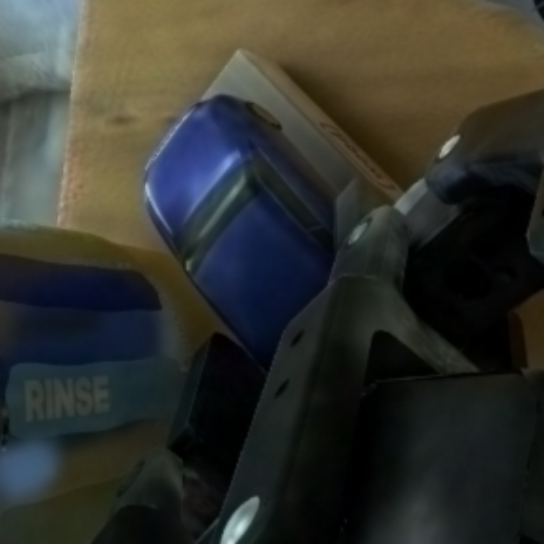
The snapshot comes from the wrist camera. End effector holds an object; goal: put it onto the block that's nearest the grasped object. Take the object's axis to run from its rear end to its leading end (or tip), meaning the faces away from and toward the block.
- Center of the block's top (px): (305, 195)
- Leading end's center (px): (290, 241)
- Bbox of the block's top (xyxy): [175, 45, 465, 372]
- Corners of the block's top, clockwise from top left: (238, 45), (465, 276), (384, 372), (175, 129)
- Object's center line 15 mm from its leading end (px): (247, 238)
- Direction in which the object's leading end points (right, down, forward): [0.48, 0.19, 0.86]

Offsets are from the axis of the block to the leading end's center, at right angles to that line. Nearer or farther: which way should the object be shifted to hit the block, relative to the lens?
Farther

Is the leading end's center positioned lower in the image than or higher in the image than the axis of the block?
Lower

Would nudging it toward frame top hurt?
No

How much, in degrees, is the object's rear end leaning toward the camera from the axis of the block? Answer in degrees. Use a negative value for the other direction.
0
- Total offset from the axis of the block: 10.2 mm
